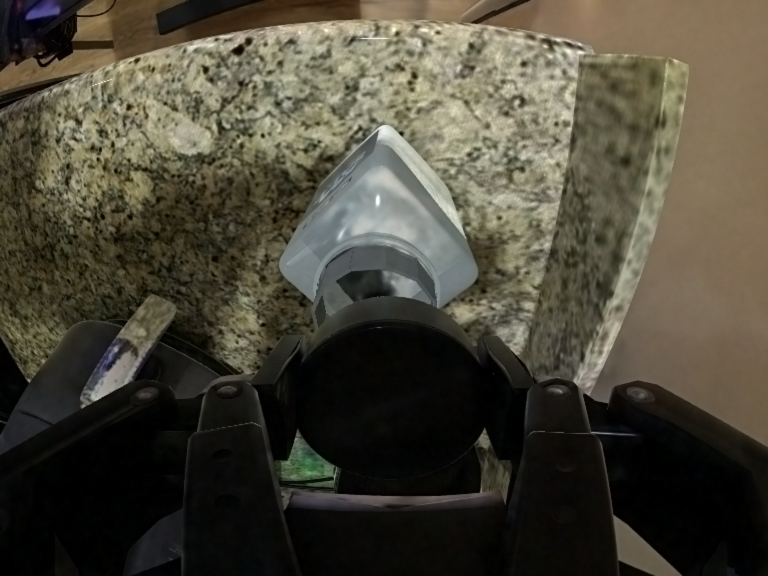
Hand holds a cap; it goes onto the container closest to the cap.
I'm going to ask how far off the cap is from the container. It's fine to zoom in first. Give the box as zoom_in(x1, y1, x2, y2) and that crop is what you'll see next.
zoom_in(210, 130, 570, 490)
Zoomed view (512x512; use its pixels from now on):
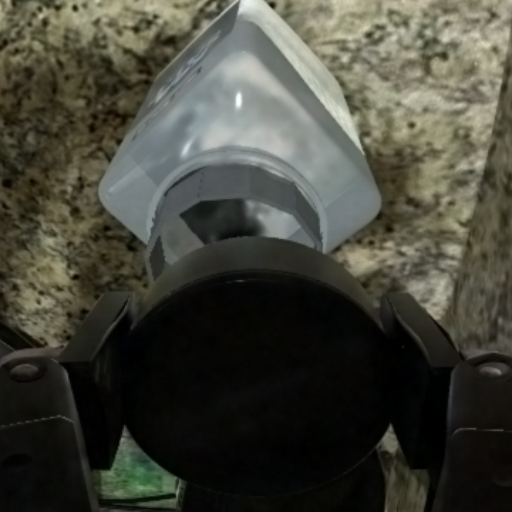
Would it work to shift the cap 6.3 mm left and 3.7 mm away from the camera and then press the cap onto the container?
Not yet. Swing the cap's rear end 12 deg away from the camera, pivoting on its leading end. Then make that move, and guide it straight on.
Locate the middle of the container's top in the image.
[234, 271]
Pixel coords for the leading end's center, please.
[257, 352]
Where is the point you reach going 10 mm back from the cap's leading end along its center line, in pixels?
[258, 379]
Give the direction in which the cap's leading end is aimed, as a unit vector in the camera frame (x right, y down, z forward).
[0.01, -0.35, 0.94]
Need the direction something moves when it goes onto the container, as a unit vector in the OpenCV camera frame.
[0.02, -0.54, 0.84]
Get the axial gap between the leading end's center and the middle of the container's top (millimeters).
33.3
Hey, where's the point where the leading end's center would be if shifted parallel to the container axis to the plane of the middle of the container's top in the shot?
[258, 261]
